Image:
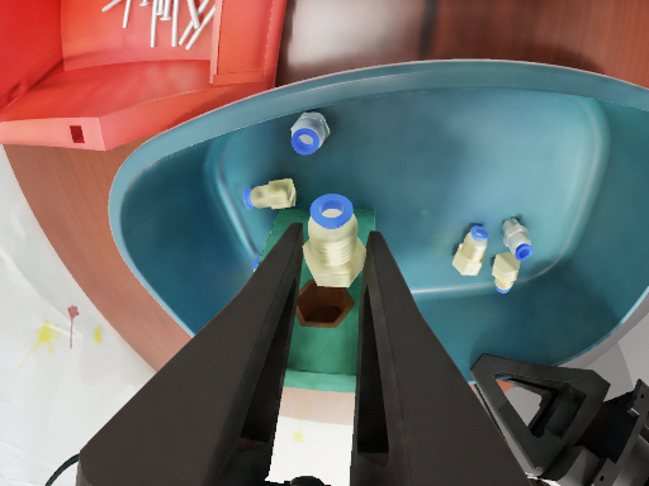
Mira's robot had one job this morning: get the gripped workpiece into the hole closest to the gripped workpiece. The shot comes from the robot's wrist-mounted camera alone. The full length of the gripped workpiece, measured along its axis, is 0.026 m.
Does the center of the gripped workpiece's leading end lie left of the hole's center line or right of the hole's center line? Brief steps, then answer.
Leading end at x=335, y=264, hole at x=322, y=302
Gap along the axis ≈ 20.2 mm
Pushed straight in, it lands at x=338, y=301
Its miss has a component of 16.1 px right
Scale that way ≈ 2.71 px/mm
Offset = 16.1 / 2.71 = 5.9 mm
=> Right
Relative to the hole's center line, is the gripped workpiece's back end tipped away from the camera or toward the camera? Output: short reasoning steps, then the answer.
Leading end at x=335, y=264
20 mm back along its center line: x=332, y=223
If it were straight, that would be at x=331, y=213
The difference has a component of 8.6 px toward the camera
At about 2.29 px/mm, that's 8.6 / 2.29 = 3.8 mm
Its back end leans asin(3.8 / 20) = 11° that way, so its leading end points away from the camera
=> Toward
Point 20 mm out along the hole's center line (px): x=316, y=265
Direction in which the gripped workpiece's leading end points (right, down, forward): [0.07, 0.60, 0.80]
